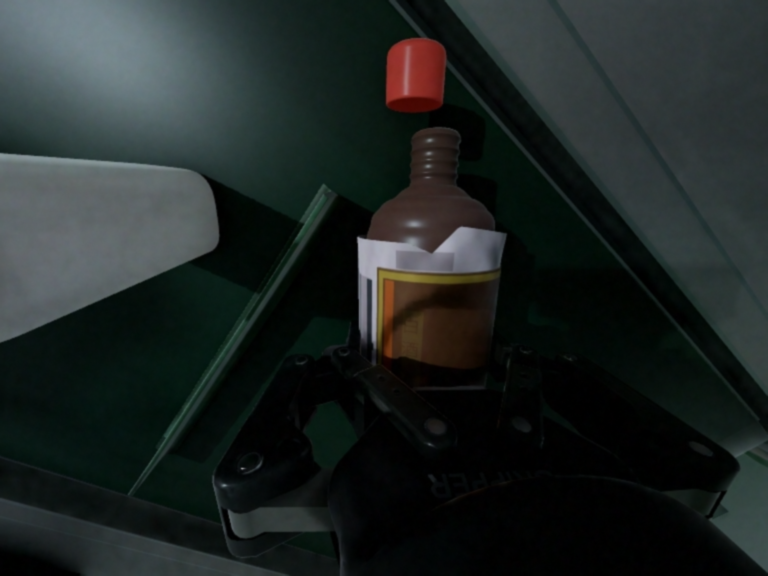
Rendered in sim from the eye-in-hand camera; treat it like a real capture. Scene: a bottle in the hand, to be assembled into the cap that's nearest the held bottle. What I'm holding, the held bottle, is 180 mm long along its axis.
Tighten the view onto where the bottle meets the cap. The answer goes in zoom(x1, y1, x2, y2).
zoom(320, 20, 630, 330)
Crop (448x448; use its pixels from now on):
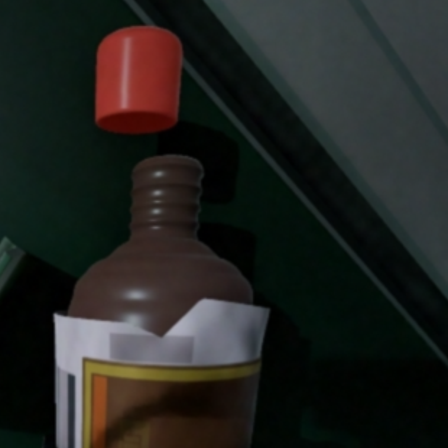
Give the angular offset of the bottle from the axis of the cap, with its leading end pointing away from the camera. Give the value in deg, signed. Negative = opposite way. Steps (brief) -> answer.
If it were straight, the bottle would be seen about 82° from end-on
It's seen about 73° from end-on
Its tail end leans 82 - 73 = 9° towards the camera, so its leading end points away from the camera
So: 9
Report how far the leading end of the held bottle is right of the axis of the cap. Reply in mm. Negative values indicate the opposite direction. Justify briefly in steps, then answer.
Leading end at x=167, y=167, cap at x=135, y=123
Gap along the axis ≈ 13.4 mm
Pushed straight in, it lands at x=171, y=119
Its miss has a component of 35.0 px right
Scale that way ≈ 3.04 px/mm
Offset = 35.0 / 3.04 = 11.5 mm
So: 11.5
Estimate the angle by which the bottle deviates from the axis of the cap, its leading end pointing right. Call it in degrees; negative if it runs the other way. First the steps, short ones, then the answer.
Leading end at x=167, y=167
50 mm back along its center line: x=158, y=316
If it were straight, that would be at x=155, y=314
The difference has a component of 1.7 px right
At about 2.64 px/mm, that's 1.7 / 2.64 = 0.6 mm
Its tail end leans asin(0.6 / 50) = 1° that way, so its leading end points left
So: -1
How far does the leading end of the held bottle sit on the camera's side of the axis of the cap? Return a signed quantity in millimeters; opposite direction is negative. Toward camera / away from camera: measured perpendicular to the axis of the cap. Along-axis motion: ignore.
4.2
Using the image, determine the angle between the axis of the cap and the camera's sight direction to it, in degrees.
77°
